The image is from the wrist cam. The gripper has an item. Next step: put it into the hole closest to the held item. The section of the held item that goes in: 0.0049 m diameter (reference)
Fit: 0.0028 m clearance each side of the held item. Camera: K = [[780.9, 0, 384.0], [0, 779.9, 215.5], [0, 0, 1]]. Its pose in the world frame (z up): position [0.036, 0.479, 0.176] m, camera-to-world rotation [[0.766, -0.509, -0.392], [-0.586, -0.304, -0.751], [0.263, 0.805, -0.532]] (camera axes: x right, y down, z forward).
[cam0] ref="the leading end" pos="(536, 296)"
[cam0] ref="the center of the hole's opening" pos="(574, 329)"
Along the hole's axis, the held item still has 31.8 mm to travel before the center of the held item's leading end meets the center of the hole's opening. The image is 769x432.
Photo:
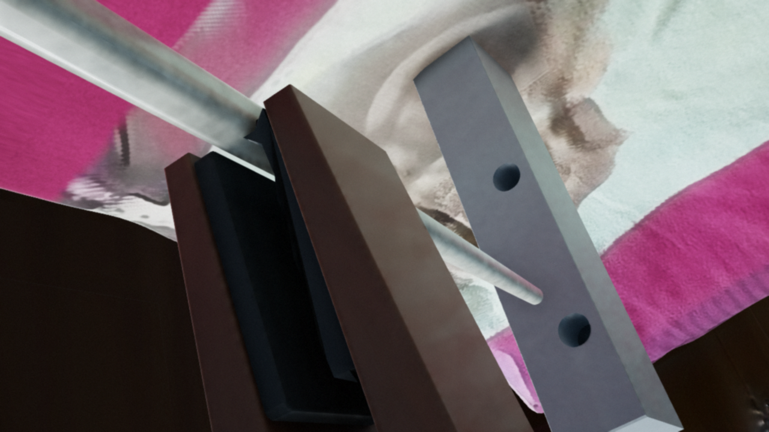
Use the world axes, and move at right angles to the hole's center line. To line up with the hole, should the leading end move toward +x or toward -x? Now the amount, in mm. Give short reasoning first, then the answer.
Move toward the bottom of the picture ≈ 3.7 mm, along [-0.79, 0.00, 0.61]
Move away from the viewer ≈ 0.7 mm, along [-0.61, 0.00, -0.79]
x: 3.7 × -0.79 + 0.7 × -0.61 = -3.4 mm
Answer: -x, 3.4 mm

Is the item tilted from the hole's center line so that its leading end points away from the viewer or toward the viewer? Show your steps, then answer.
If it were straight, the item would be seen about 29° from end-on
It's seen about 19° from end-on
Its tail end leans 29 - 19 = 10° toward the viewer, so its leading end points away from the viewer
Answer: away

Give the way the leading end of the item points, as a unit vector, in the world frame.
[-0.12, -0.98, -0.13]

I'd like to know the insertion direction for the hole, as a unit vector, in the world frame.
[0.00, -1.00, 0.00]

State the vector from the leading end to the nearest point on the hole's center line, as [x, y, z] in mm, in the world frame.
[-3.4, 0.0, 1.7]

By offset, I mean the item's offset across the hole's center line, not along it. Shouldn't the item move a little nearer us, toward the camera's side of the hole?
No

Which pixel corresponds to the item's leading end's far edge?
(528, 293)

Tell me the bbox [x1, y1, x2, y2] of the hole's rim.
[558, 313, 590, 347]

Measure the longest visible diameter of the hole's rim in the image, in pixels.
35 px

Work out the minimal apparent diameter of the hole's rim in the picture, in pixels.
32 px

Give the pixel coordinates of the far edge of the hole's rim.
(559, 322)

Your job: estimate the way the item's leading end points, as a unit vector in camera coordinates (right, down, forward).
[0.45, 0.25, 0.85]

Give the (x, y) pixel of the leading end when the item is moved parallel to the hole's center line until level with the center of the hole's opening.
(581, 320)
